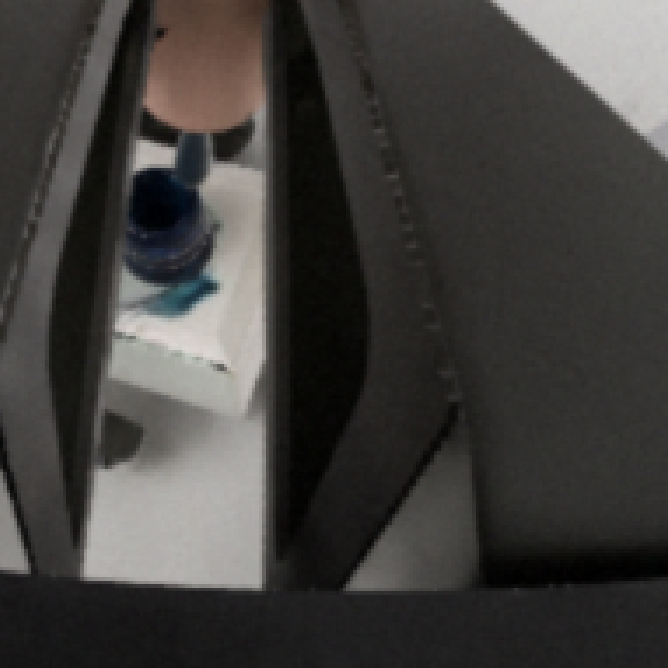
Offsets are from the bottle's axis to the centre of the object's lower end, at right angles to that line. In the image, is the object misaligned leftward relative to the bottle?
No
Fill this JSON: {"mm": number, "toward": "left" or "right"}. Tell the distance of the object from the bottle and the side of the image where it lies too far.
{"mm": 5, "toward": "right"}
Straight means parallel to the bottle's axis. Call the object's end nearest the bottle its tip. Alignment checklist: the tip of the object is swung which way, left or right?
left
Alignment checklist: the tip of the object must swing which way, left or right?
right
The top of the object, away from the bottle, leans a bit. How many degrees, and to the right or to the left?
8° to the right
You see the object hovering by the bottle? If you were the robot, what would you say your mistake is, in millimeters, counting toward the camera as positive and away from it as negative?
-2 mm
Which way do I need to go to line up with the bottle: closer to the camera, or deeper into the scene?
Closer to the camera.
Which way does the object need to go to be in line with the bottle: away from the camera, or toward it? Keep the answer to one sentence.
It needs to go toward the camera.
